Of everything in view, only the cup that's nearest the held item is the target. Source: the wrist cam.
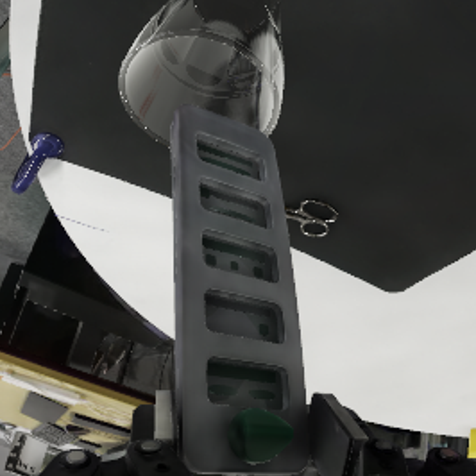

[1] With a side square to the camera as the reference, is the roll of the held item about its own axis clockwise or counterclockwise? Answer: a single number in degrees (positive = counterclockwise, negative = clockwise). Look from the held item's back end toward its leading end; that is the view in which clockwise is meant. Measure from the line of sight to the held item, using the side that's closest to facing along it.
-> -36

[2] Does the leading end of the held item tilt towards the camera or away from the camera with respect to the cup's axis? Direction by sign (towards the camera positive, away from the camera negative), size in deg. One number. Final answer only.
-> +1

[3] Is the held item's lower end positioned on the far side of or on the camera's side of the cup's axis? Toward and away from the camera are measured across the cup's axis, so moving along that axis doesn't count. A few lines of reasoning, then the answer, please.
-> Leading end at (224, 119), cup at (196, 99)
Gap along the axis ≈ 14.7 mm
Pushed straight in, it lands at (229, 100)
Its miss has a component of 7.6 px towards the camera
Scale that way ≈ 1.59 px/mm
Offset = 7.6 / 1.59 = 4.8 mm
So: camera's side

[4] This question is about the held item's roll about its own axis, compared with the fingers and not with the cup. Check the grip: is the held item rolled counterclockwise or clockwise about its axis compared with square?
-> clockwise

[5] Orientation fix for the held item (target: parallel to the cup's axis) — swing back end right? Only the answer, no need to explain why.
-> no

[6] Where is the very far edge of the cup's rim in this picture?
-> (184, 149)

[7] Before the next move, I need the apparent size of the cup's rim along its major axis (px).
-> 153 px

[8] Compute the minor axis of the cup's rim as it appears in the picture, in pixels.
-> 111 px

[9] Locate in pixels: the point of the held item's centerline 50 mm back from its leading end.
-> (234, 208)

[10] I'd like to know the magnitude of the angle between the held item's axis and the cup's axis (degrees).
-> 14 degrees
